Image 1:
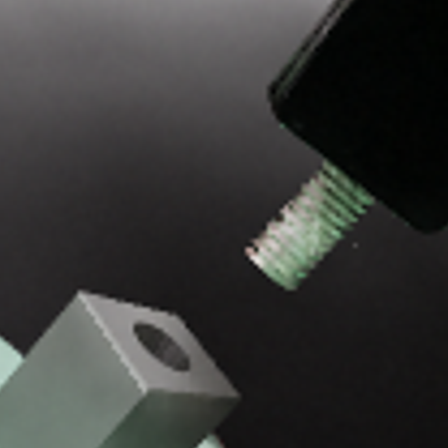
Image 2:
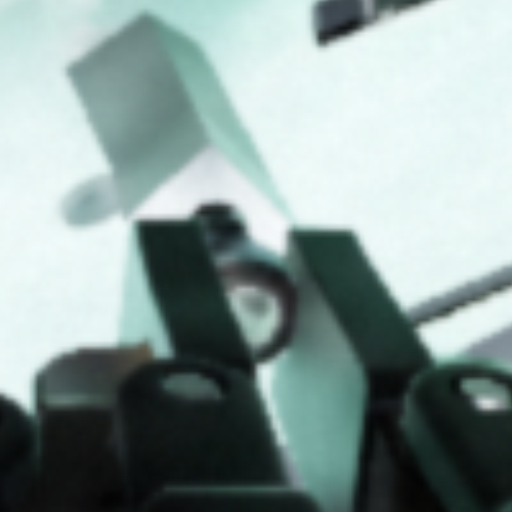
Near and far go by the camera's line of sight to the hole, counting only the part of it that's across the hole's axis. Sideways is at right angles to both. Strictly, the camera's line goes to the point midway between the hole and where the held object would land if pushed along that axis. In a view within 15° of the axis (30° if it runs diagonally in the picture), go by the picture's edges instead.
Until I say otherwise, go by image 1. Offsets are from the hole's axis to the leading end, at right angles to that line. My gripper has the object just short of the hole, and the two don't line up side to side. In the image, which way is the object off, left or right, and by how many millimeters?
Right, 3.6 mm
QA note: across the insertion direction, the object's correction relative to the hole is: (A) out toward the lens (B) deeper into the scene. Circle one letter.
A
